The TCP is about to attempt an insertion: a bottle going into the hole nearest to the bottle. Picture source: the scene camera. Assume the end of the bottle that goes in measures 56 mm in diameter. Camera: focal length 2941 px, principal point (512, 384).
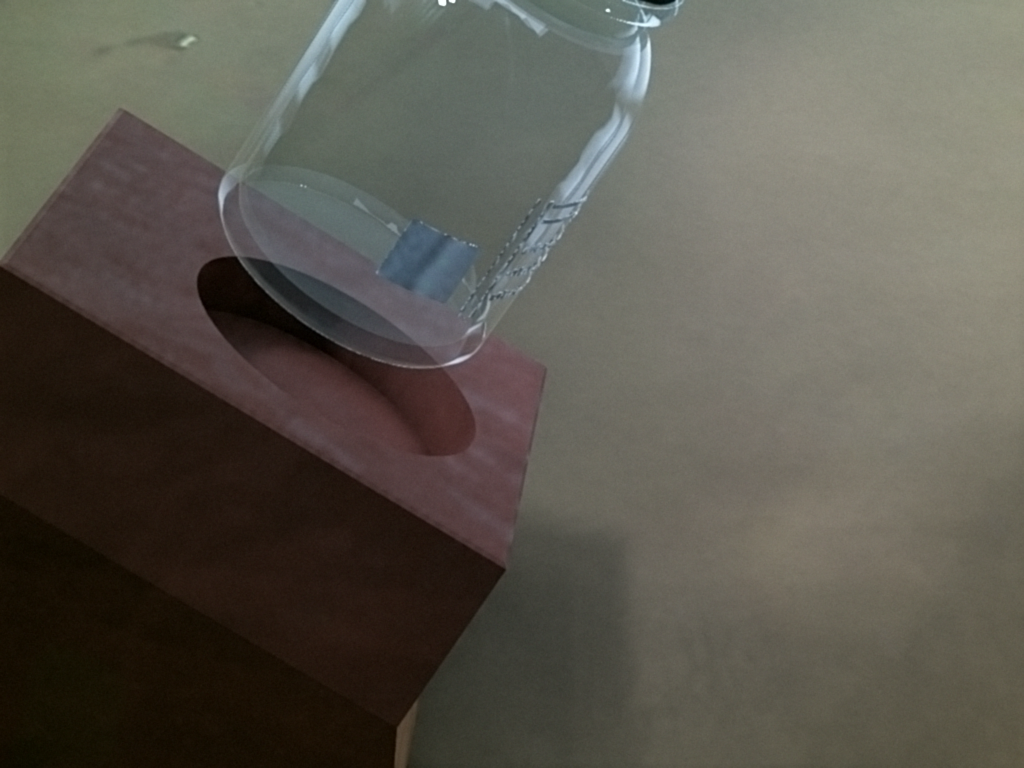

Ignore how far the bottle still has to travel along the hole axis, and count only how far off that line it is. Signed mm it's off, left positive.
6.9 mm
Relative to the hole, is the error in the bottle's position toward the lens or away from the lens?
Away from the lens
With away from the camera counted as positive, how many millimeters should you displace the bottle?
-22.7 mm
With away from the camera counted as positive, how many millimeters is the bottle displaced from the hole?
22.7 mm
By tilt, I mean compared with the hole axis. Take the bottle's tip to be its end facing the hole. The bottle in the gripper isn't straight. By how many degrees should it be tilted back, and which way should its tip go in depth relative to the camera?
7°, tip toward the camera
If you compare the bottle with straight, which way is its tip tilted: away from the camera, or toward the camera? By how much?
Away from the camera, 7 degrees
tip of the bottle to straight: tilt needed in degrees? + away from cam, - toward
-7°
